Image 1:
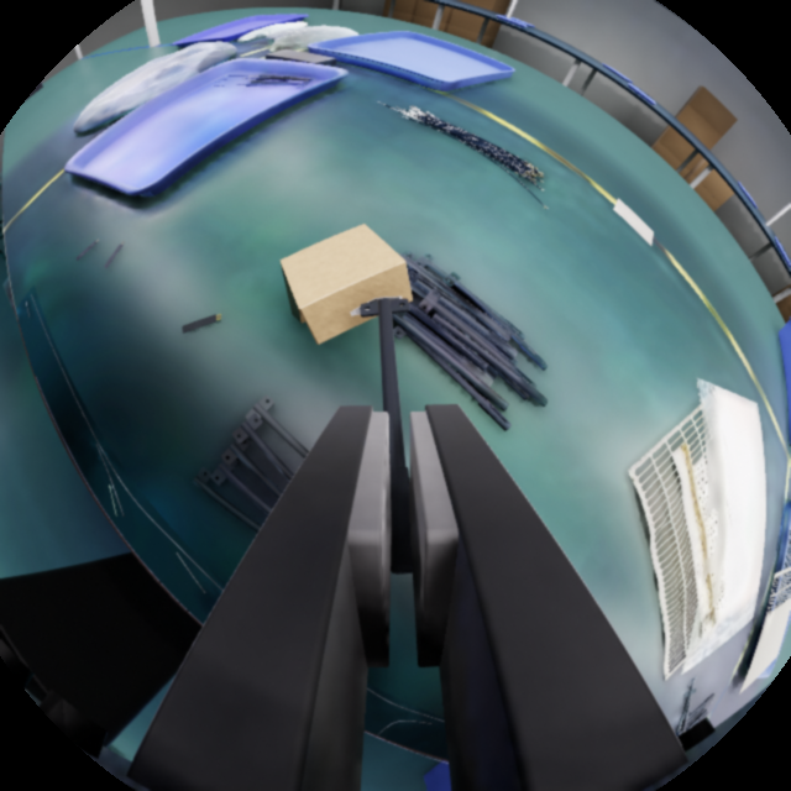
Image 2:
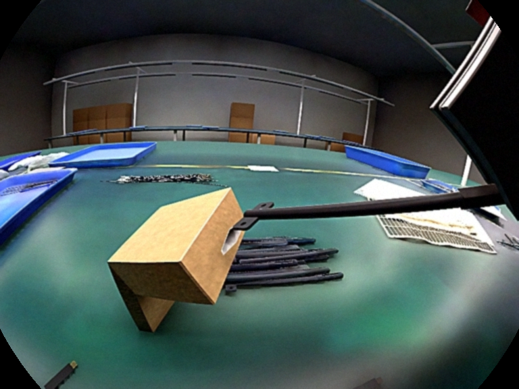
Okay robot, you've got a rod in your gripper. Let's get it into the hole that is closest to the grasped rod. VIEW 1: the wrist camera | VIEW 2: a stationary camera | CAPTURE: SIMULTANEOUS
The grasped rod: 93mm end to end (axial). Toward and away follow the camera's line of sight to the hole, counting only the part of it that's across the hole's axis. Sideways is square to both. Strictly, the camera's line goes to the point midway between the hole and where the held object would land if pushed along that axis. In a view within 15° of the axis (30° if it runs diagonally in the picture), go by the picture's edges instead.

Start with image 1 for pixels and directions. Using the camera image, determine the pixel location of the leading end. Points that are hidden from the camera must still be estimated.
(384, 301)

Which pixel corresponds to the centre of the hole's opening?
(376, 304)

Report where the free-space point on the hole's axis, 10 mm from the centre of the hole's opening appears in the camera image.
(386, 318)

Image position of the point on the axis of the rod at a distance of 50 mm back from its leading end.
(391, 408)

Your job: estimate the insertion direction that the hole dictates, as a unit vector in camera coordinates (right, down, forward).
[-0.42, -0.71, 0.56]

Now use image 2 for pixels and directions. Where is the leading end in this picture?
(246, 214)

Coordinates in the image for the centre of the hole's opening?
(232, 235)

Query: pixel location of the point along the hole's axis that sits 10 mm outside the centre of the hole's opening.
(255, 232)

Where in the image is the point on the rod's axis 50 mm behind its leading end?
(393, 206)

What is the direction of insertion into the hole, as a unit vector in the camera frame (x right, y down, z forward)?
[-0.92, 0.22, 0.33]

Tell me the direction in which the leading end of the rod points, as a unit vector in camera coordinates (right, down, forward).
[-0.76, 0.09, 0.64]

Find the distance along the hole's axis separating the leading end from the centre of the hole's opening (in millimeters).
9 mm

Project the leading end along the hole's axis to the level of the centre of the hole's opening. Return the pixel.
(225, 219)

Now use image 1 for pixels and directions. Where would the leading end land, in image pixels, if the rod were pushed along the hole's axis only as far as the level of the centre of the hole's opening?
(374, 289)

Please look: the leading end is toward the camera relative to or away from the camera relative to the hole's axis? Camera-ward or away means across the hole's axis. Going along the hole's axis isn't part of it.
Toward

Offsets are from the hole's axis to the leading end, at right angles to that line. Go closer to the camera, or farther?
Farther.

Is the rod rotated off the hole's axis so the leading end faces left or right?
Right

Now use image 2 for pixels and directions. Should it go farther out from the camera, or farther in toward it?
Farther out from the camera, 3 mm.

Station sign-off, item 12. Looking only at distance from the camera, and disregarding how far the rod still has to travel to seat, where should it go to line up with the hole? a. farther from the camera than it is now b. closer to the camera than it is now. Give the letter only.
a
